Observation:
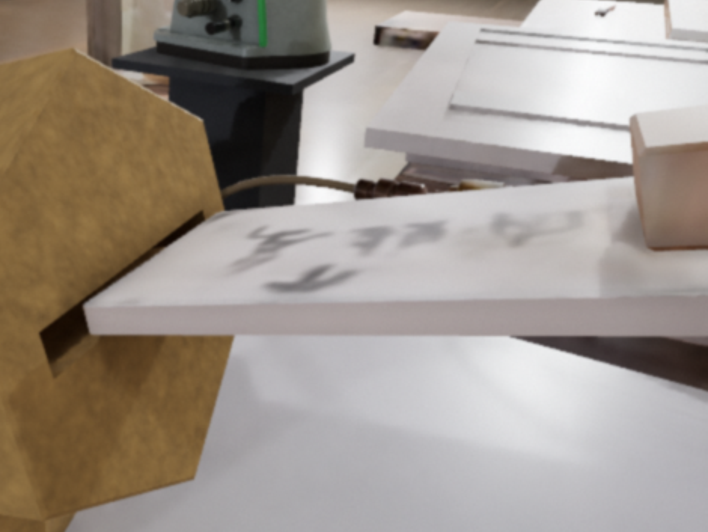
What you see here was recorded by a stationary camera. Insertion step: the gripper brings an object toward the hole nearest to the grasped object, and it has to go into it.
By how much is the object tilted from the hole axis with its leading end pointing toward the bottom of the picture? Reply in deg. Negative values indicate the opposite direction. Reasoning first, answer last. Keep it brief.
Leading end at (161, 263)
50 mm back along its center line: (394, 252)
If it were straight, that would be at (393, 250)
The difference has a component of 1.8 px toward the bottom of the picture
At about 5.55 px/mm, that's 1.8 / 5.55 = 0.3 mm
Its rear end leans asin(0.3 / 50) = 0° that way
Final answer: 0
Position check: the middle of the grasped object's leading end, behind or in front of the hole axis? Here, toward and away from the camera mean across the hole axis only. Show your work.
Leading end at (161, 263), hole at (140, 280)
Gap along the axis ≈ 2.9 mm
Pushed straight in, it lands at (150, 263)
Its miss has a component of 10.4 px away from the viewer
Scale that way ≈ 2.7 px/mm
Offset = 10.4 / 2.7 = 3.9 mm
Final answer: Behind
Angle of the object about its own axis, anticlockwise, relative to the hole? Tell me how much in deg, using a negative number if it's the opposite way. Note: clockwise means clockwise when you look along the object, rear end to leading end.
-3
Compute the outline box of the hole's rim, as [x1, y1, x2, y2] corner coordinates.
[38, 209, 211, 379]
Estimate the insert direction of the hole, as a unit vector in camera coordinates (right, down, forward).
[-0.88, 0.09, 0.47]
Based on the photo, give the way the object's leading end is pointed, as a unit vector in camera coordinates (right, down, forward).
[-0.88, 0.08, 0.46]
